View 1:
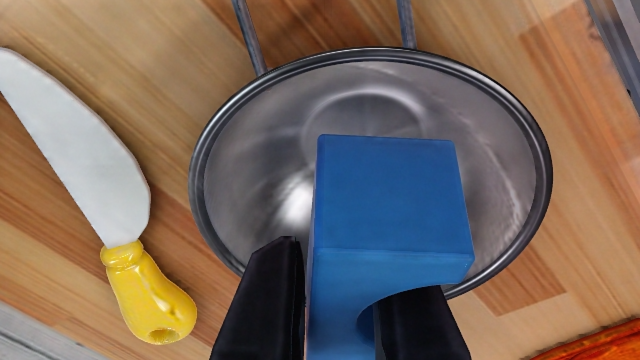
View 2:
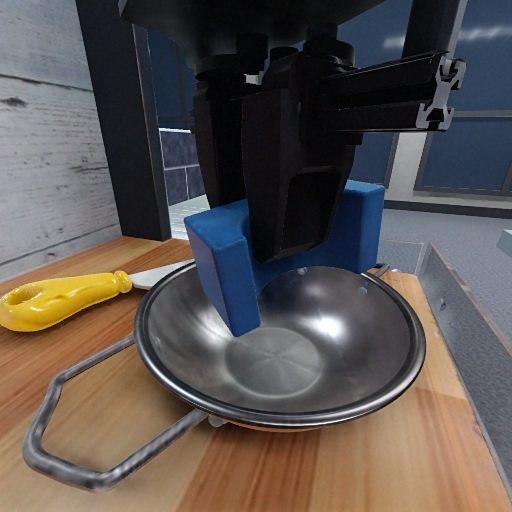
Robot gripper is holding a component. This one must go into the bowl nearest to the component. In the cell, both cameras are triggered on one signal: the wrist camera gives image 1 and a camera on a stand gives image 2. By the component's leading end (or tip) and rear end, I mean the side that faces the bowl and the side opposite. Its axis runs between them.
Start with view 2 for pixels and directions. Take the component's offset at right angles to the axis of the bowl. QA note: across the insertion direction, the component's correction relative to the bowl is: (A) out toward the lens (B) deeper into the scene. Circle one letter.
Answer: A

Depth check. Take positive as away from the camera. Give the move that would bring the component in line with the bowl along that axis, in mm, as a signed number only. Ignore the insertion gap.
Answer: -3.4

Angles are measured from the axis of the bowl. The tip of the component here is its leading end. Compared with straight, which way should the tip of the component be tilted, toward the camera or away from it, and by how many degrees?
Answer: Toward the camera, 7°

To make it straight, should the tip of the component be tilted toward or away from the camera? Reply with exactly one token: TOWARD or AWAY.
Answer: TOWARD

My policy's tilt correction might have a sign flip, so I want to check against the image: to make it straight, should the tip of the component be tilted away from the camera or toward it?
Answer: The tip should be tilted toward the camera.

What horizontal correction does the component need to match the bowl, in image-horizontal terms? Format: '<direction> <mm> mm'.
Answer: left 4.5 mm

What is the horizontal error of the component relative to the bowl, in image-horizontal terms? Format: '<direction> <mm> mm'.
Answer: right 4.5 mm

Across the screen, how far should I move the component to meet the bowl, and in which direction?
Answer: 4.5 mm to the left

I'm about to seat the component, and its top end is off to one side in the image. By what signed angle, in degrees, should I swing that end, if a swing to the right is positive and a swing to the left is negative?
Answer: 8°

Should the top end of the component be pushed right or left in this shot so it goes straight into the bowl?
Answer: Right.

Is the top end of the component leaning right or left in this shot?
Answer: Left.
